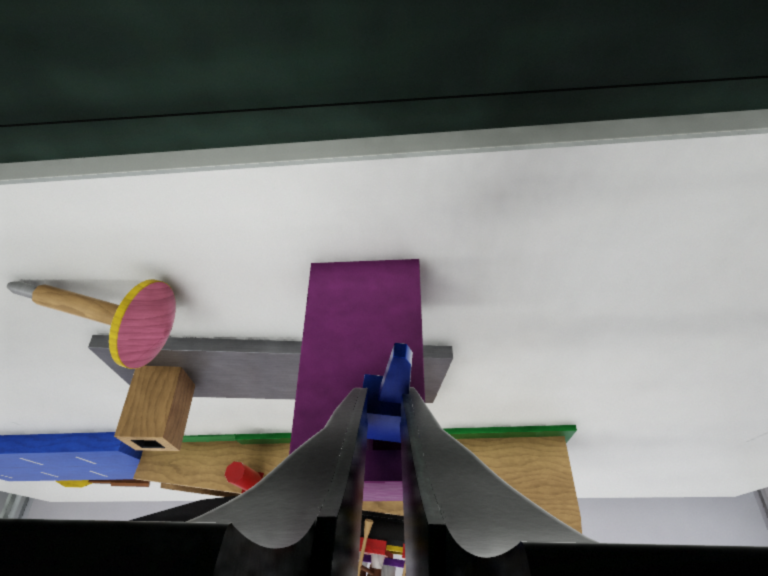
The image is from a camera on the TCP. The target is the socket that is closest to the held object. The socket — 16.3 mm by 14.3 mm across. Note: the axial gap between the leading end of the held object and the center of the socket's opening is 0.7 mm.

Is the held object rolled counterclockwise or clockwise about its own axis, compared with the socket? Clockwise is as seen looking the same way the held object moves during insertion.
clockwise
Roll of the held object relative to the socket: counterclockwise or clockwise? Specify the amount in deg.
clockwise, 6.5°
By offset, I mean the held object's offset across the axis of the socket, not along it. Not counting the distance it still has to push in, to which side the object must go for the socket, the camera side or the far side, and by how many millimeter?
To the camera side, 1.6 mm.
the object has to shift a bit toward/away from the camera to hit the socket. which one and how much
toward, 1.6 mm
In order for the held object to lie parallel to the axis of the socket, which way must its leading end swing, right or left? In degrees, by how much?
right, 3.6°
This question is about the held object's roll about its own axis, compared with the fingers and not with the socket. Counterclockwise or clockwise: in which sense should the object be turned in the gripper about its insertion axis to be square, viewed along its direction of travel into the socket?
Counterclockwise
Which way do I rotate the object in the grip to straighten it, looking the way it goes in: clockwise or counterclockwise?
counterclockwise
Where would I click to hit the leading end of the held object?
(386, 423)
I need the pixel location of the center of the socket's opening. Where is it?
(387, 428)
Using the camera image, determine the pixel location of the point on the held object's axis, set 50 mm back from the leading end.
(383, 362)
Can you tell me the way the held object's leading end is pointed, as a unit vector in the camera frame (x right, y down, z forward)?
[0.02, 0.55, 0.83]
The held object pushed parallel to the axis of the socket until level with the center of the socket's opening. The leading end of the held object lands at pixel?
(386, 423)
